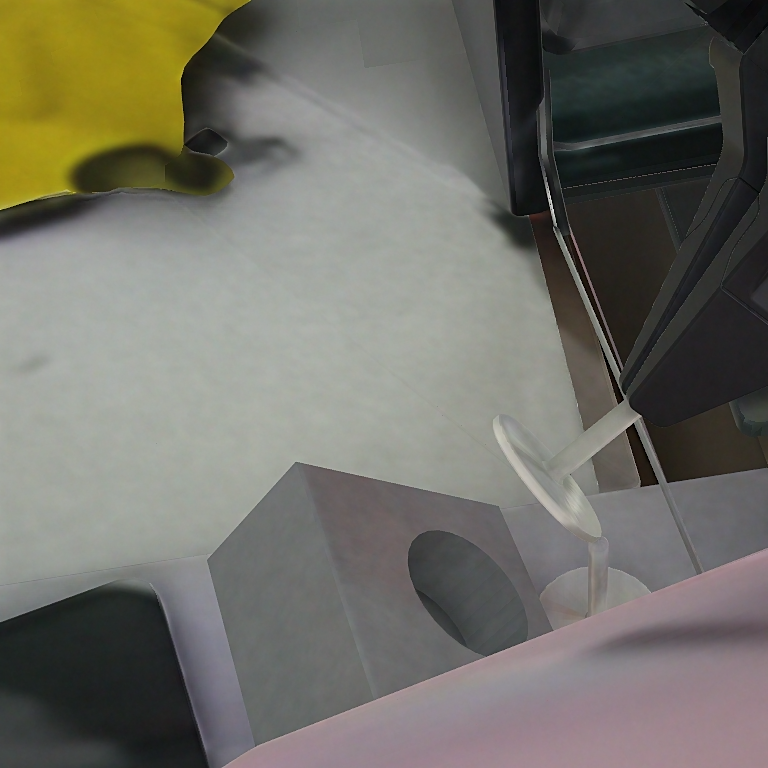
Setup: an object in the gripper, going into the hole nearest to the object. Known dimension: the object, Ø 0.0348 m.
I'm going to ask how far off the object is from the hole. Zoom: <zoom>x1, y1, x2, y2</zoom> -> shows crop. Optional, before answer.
<zoom>280, 300, 680, 700</zoom>
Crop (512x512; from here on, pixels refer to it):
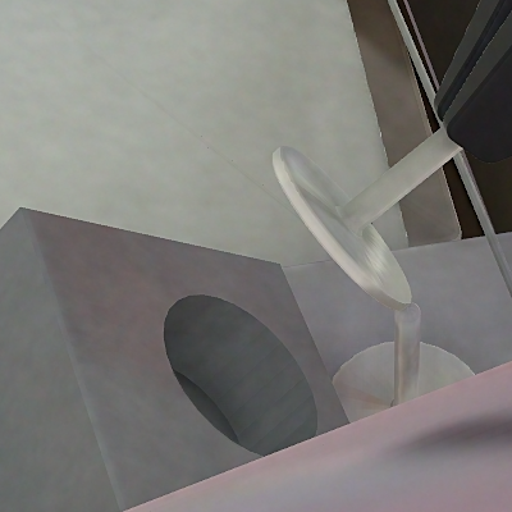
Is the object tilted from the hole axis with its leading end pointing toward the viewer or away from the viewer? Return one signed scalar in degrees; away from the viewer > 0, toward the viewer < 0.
-16
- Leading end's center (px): (337, 230)
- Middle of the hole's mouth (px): (241, 374)
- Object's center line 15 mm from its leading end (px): (404, 176)
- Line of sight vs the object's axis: 78 deg
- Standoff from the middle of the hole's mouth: 34.1 mm
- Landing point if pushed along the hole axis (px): (216, 343)
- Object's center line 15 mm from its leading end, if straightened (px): (394, 177)
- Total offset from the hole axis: 7.2 mm
